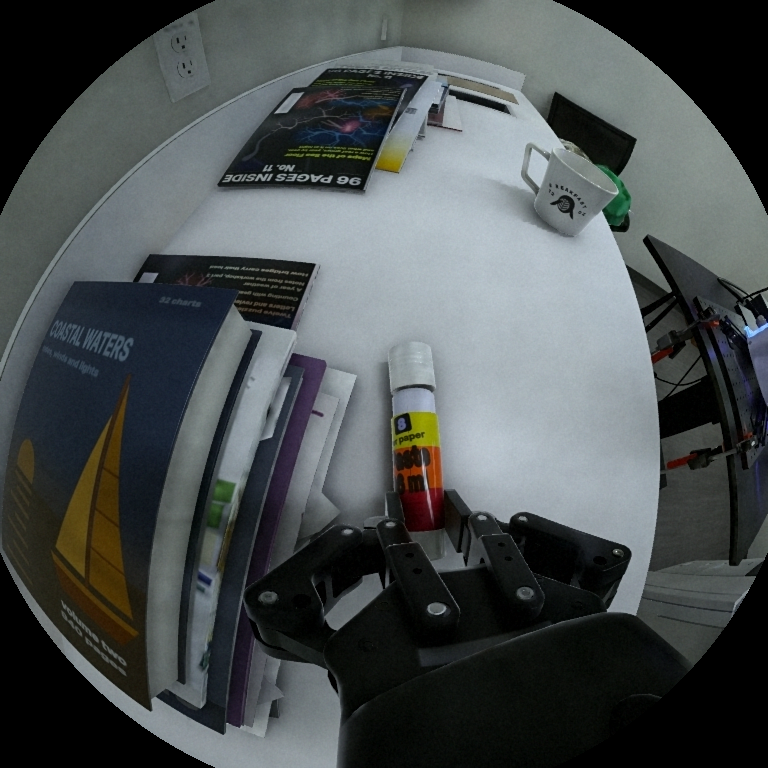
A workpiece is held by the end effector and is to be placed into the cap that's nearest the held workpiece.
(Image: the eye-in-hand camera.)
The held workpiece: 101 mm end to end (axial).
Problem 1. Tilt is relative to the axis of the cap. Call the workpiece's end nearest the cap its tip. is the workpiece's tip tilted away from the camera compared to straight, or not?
yes
